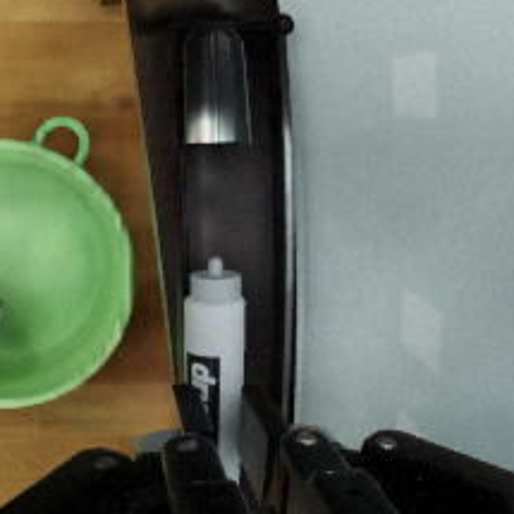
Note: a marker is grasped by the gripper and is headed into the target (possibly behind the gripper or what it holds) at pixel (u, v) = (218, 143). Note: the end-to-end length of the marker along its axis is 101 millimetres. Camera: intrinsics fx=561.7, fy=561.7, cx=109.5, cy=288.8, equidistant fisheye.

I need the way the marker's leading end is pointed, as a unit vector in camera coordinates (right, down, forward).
[-0.05, -0.98, -0.21]

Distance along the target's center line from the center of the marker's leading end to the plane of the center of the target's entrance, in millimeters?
32.0 mm

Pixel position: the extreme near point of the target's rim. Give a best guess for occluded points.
(218, 142)

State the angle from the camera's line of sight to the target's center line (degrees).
87

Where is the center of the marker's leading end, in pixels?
(215, 257)

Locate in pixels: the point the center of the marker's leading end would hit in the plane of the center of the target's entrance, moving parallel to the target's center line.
(212, 143)

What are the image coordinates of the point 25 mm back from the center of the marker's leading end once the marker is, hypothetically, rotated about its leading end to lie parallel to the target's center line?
(215, 341)

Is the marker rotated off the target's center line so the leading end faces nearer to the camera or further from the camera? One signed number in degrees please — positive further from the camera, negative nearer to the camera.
0

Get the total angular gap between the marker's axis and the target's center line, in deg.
1
